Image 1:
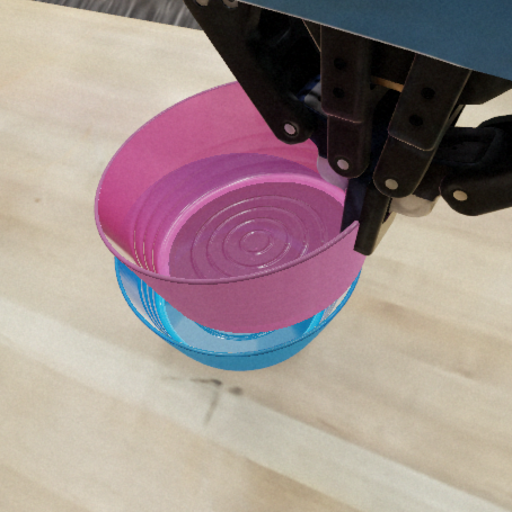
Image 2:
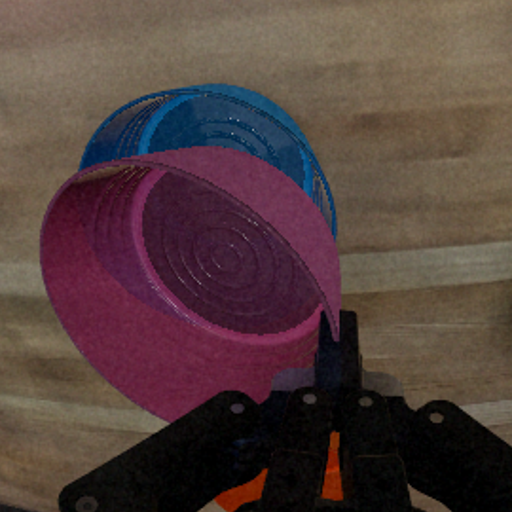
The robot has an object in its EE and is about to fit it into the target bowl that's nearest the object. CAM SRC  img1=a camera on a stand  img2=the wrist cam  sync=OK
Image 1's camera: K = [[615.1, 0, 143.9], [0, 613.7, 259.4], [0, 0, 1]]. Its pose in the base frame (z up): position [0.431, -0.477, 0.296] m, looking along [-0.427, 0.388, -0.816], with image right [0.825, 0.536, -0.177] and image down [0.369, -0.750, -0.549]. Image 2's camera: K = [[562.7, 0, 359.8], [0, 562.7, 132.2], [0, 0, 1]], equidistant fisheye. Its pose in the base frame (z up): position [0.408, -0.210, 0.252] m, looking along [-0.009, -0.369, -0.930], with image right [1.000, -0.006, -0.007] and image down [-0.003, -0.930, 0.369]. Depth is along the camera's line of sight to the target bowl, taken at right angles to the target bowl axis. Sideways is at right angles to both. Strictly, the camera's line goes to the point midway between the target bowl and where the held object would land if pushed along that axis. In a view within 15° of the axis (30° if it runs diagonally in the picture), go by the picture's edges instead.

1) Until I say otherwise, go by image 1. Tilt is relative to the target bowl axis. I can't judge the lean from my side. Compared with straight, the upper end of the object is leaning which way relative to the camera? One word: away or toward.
away

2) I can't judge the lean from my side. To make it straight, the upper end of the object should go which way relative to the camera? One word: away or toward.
toward

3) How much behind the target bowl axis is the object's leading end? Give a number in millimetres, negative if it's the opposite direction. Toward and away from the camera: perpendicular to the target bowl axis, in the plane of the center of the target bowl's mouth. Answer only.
-12.8

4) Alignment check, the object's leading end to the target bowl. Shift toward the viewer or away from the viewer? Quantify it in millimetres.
12.8 mm away

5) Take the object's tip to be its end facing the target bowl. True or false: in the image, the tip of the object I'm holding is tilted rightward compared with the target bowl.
True

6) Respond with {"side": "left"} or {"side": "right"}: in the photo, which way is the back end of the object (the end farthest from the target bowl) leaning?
{"side": "left"}
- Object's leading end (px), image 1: [257, 247]
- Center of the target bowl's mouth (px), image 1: [235, 243]
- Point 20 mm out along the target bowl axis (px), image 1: [232, 218]
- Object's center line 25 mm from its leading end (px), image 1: [245, 208]
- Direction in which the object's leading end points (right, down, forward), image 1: [0.33, 0.64, 0.69]
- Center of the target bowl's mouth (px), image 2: [200, 222]
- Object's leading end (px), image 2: [229, 252]
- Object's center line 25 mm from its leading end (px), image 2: [202, 285]
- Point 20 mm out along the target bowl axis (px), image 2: [188, 248]
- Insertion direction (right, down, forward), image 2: [0.01, -0.37, 0.93]
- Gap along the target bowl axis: 13.9 mm
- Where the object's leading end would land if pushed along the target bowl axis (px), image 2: [236, 234]
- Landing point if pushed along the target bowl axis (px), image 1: [258, 264]
